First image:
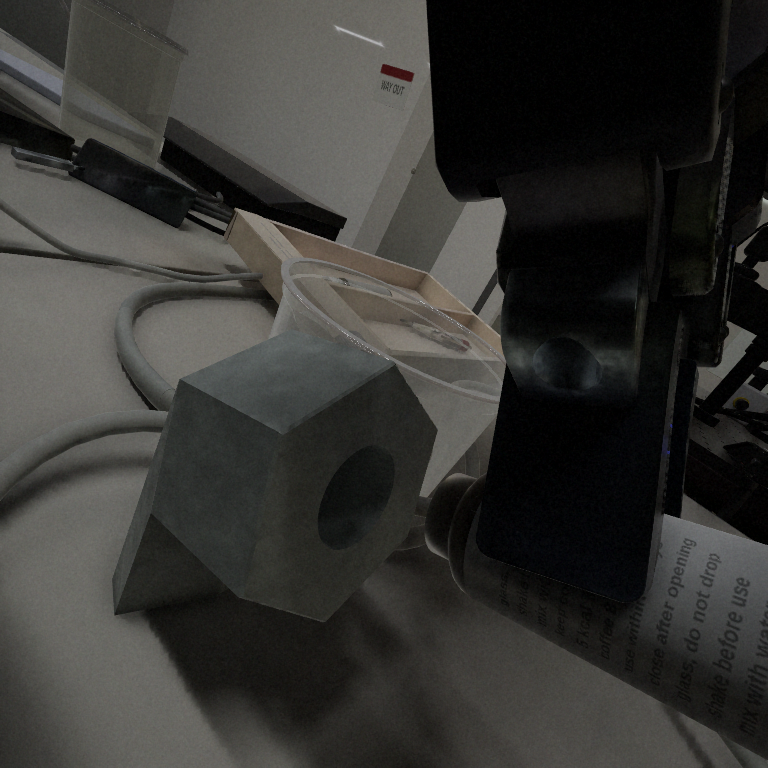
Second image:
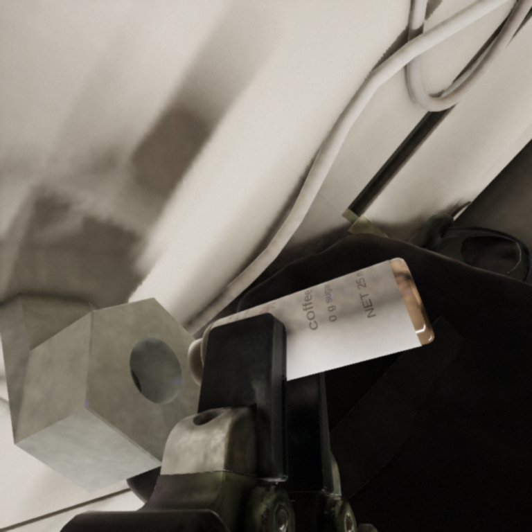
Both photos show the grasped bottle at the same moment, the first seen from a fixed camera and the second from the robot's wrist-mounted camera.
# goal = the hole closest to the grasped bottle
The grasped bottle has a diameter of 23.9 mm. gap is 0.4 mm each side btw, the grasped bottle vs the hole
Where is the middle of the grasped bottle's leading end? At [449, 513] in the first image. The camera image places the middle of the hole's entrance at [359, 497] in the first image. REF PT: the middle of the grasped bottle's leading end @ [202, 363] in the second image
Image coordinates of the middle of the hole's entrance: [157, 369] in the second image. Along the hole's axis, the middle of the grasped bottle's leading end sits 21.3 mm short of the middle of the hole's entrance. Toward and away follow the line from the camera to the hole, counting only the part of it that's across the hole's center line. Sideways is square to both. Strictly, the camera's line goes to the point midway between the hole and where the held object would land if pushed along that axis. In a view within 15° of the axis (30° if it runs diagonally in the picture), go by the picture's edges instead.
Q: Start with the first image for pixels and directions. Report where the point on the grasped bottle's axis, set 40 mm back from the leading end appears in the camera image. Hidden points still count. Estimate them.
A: [693, 615]

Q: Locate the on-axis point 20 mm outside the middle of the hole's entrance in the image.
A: [433, 540]

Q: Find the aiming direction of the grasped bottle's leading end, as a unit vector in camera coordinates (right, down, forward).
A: [-0.73, -0.16, 0.66]

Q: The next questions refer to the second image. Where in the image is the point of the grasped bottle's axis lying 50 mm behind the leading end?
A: [347, 319]

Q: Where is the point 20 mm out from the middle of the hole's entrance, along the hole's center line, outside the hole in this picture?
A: [199, 347]

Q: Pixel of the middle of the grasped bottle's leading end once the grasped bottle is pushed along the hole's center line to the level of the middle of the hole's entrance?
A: [157, 386]

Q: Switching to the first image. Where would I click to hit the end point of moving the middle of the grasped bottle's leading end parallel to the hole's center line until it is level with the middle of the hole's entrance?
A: [368, 470]

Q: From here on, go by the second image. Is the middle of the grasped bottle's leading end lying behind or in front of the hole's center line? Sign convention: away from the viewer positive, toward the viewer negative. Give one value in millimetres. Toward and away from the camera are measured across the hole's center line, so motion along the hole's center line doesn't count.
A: -3.6

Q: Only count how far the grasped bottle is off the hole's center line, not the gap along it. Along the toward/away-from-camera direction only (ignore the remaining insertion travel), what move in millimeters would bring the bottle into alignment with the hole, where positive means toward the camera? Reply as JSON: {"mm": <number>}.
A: {"mm": -3.6}

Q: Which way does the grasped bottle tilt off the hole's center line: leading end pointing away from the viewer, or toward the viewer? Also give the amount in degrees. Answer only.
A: Toward, 1°

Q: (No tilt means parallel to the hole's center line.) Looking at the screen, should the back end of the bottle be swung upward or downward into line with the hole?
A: upward

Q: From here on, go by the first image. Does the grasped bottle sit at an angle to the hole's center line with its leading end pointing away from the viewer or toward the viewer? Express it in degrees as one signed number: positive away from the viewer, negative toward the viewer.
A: 7

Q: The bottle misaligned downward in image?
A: No
